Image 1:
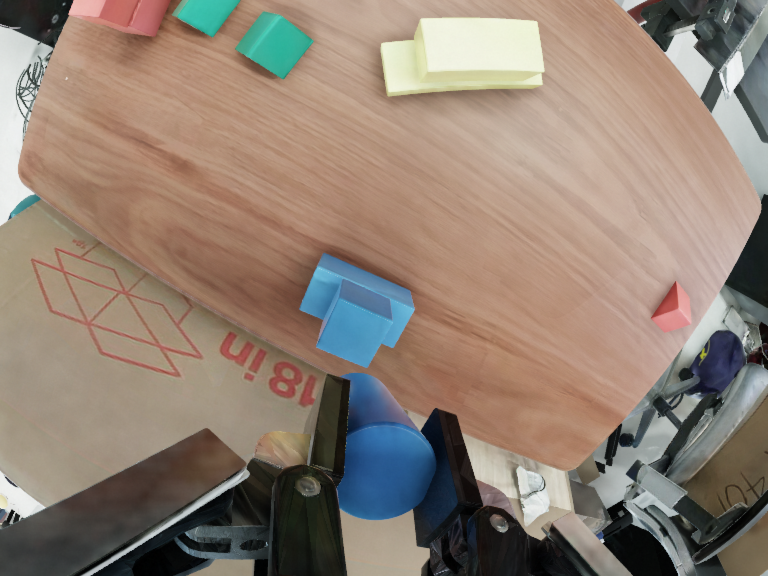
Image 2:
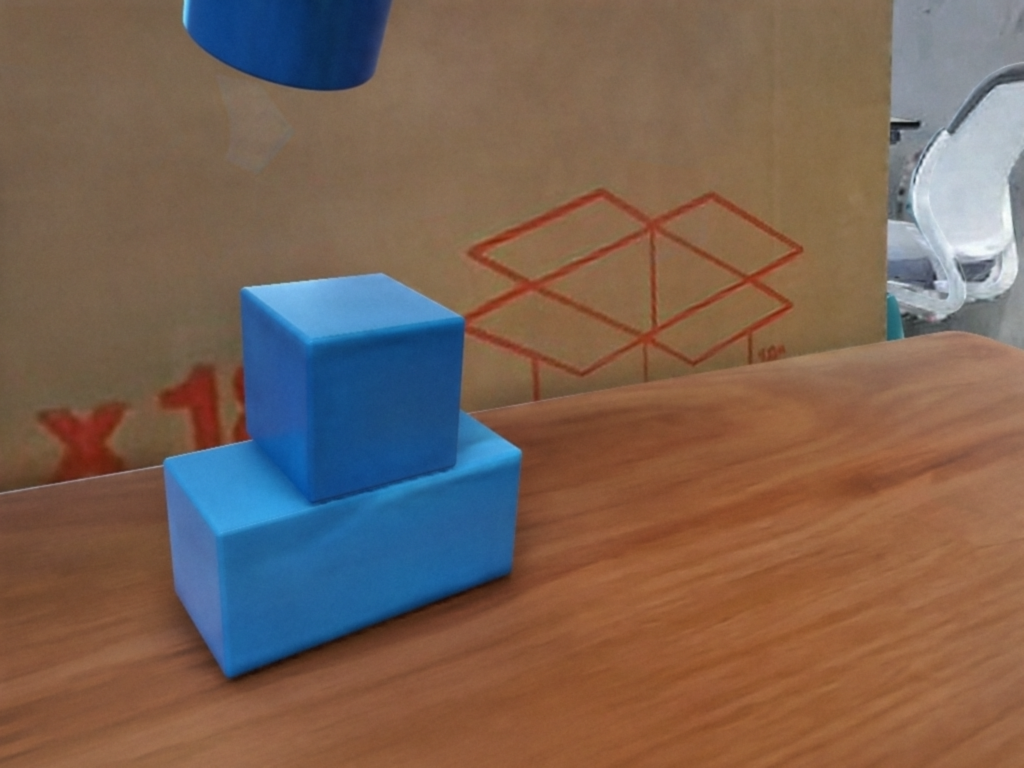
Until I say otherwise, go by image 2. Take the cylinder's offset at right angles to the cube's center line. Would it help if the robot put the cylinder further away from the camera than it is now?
No
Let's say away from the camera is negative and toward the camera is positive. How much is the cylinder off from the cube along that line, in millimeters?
-6 mm
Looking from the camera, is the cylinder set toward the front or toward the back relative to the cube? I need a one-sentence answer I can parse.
It is set toward the back.
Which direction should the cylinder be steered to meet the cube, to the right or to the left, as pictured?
It should be steered to the right.
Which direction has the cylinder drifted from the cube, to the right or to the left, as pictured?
It has drifted to the left.
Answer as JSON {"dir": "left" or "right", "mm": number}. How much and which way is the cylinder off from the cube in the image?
{"dir": "left", "mm": 11}
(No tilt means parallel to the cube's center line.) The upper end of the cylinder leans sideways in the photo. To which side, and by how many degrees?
Right, 11°
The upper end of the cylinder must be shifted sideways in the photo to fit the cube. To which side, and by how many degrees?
Left, 11°
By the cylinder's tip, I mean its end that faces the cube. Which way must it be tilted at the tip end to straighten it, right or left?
right
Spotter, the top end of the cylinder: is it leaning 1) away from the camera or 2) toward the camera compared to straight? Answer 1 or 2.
2
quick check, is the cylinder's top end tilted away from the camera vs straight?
no
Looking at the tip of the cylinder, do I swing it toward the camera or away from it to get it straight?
Toward
